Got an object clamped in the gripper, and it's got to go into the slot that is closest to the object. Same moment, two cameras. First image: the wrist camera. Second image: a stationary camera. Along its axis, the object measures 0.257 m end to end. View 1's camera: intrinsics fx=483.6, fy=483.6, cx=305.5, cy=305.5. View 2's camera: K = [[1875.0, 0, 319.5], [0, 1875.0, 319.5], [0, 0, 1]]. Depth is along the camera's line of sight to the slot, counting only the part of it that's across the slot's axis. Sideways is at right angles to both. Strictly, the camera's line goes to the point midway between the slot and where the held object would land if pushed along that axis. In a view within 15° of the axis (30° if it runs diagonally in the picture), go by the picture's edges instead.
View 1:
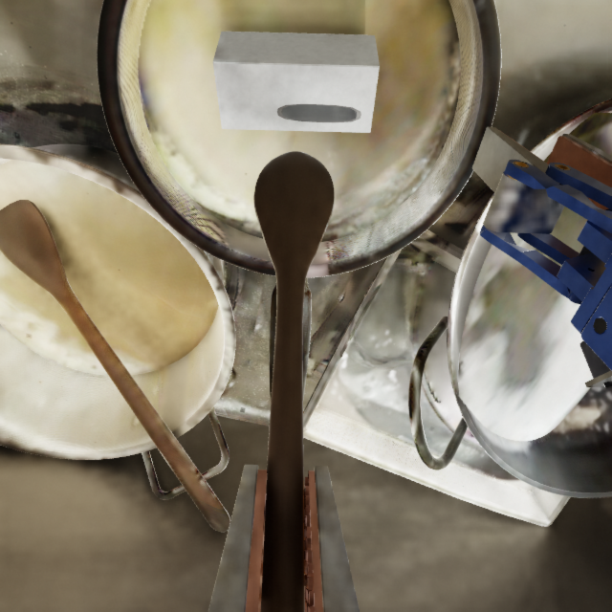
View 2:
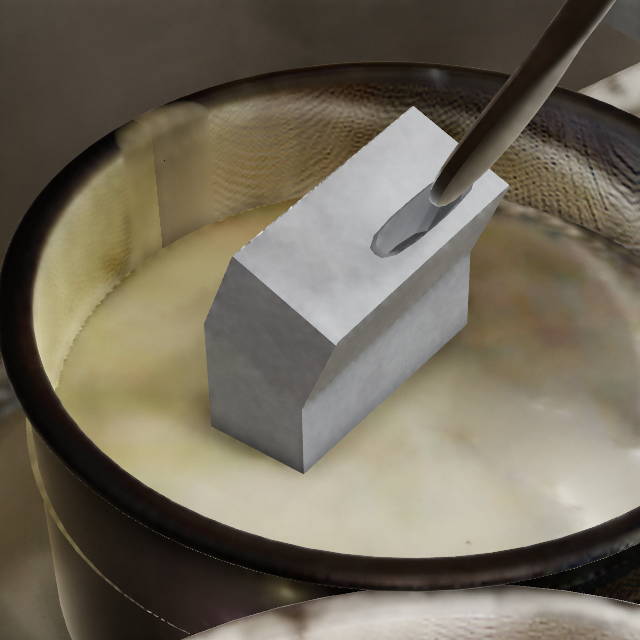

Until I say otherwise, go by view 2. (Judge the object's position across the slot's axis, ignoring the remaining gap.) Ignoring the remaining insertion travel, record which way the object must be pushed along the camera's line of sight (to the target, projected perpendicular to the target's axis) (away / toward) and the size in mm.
Away, 13 mm

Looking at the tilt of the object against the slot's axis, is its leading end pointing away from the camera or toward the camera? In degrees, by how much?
away, 1 degree

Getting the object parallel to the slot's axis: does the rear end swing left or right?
left

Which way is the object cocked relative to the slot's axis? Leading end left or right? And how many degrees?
left, 5 degrees
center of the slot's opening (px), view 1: [319, 113]
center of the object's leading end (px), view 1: [296, 154]
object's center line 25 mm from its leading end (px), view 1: [295, 189]
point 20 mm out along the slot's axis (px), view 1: [319, 135]
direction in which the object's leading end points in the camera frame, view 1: [0.01, -0.84, 0.54]
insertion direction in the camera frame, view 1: [0.02, -0.79, 0.61]
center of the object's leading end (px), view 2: [450, 192]
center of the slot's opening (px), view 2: [423, 212]
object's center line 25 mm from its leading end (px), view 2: [490, 138]
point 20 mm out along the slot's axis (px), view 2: [447, 168]
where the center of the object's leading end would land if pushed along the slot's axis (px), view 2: [418, 250]
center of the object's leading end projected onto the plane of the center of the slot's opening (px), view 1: [297, 124]

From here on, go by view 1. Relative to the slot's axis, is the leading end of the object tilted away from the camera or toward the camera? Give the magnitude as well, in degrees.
toward, 5 degrees

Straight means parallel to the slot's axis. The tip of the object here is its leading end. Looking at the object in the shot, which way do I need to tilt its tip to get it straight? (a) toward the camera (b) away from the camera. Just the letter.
b
